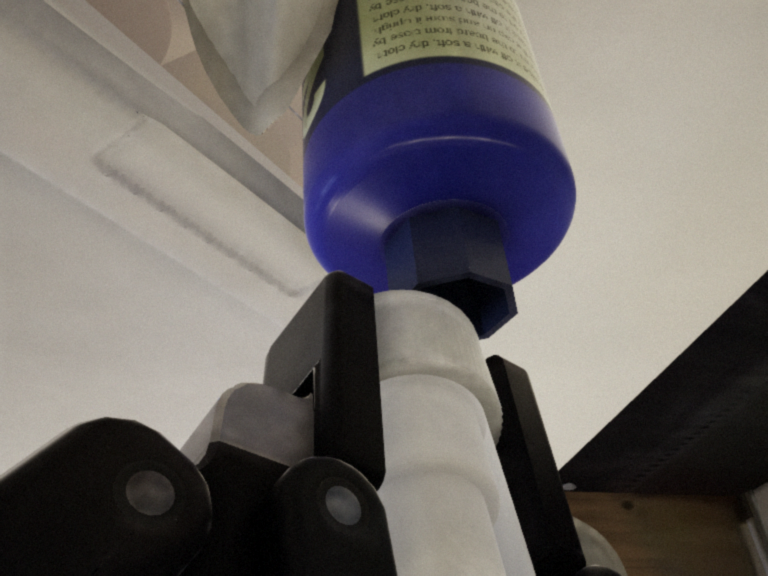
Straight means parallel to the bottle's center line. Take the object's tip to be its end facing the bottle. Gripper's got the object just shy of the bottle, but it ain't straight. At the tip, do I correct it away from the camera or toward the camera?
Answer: Toward

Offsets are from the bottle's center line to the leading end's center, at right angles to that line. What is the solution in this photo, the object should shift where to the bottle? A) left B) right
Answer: B

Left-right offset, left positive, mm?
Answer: 10.9 mm

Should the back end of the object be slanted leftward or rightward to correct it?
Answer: It should be slanted leftward.
